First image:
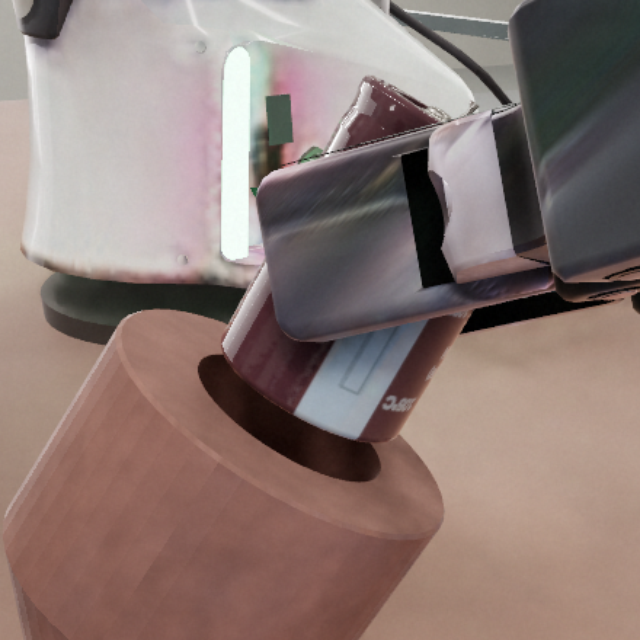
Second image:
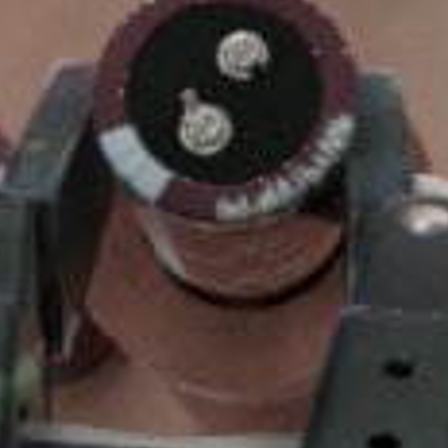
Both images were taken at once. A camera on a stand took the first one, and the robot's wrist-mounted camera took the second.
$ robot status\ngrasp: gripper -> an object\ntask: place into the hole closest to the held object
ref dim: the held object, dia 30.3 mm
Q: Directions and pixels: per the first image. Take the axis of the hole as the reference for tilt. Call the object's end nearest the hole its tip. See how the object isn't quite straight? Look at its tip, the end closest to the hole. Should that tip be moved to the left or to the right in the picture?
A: Left
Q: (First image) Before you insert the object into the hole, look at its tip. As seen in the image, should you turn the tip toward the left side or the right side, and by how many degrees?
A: The left side, 3 degrees
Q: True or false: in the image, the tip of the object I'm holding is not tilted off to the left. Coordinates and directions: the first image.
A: True
